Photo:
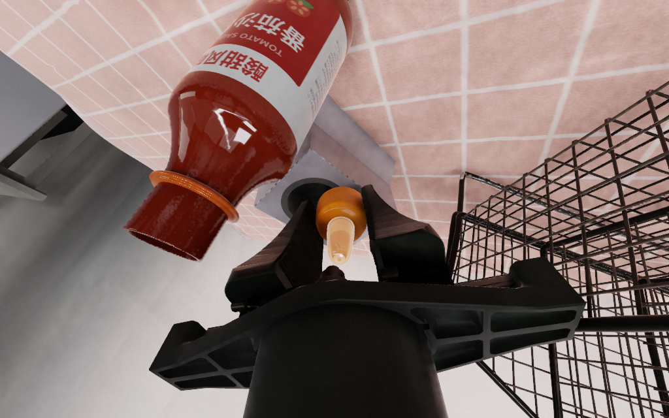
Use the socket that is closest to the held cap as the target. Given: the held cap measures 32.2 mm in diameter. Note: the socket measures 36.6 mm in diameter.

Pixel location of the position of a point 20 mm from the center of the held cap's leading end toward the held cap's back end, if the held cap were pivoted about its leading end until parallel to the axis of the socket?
[344, 232]

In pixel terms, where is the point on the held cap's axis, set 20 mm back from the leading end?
[341, 226]

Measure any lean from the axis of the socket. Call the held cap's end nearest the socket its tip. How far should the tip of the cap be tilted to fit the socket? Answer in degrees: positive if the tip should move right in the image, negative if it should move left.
-4°

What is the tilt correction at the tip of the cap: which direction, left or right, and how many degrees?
Left, 4°

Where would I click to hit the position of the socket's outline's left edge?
[287, 205]

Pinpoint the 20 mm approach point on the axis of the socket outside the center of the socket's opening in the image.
[314, 226]

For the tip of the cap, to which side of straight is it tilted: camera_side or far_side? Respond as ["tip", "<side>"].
["tip", "far_side"]

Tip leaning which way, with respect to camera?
Away from the camera.

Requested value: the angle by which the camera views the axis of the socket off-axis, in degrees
43

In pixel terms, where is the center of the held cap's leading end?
[341, 209]

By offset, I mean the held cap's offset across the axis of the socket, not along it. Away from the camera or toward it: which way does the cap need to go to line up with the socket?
away

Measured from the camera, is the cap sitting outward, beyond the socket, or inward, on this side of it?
Inward

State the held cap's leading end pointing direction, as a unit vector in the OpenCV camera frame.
[0.03, -0.50, 0.87]

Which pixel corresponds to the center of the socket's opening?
[314, 204]

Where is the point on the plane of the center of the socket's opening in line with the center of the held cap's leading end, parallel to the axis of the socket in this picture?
[341, 199]

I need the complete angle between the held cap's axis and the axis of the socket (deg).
15
